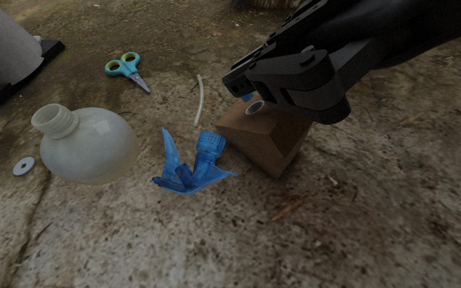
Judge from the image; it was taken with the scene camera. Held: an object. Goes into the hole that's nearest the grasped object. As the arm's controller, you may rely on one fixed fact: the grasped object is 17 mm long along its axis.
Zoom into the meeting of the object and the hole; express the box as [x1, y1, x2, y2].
[220, 70, 320, 170]
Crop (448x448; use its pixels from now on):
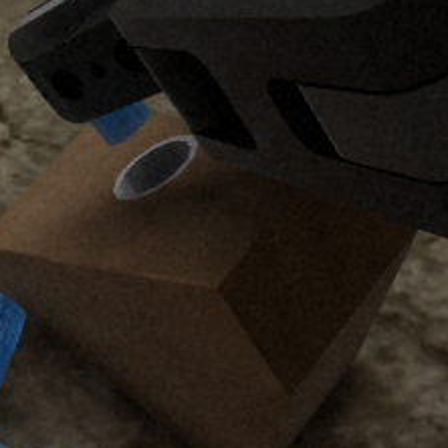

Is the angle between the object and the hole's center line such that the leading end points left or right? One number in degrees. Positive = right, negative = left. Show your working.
Leading end at (130, 128)
10 mm back along its center line: (99, 91)
If it were straight, that would be at (104, 89)
The difference has a component of 5.3 px left
At about 5.0 px/mm, that's 5.3 / 5.0 = 1.1 mm
Its tail end leans asin(1.1 / 10) = 6° that way, so its leading end points right
=> 6

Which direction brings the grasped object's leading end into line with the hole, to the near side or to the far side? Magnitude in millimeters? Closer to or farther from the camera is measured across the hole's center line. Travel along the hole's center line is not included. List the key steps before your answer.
Leading end at (130, 128), hole at (154, 167)
Gap along the axis ≈ 9.3 mm
Pushed straight in, it lands at (152, 161)
Its miss has a component of 5.7 px to the far side
Scale that way ≈ 1.89 px/mm
Offset = 5.7 / 1.89 = 3.0 mm
=> 3.0 mm to the near side

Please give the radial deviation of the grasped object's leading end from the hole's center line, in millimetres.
3.0
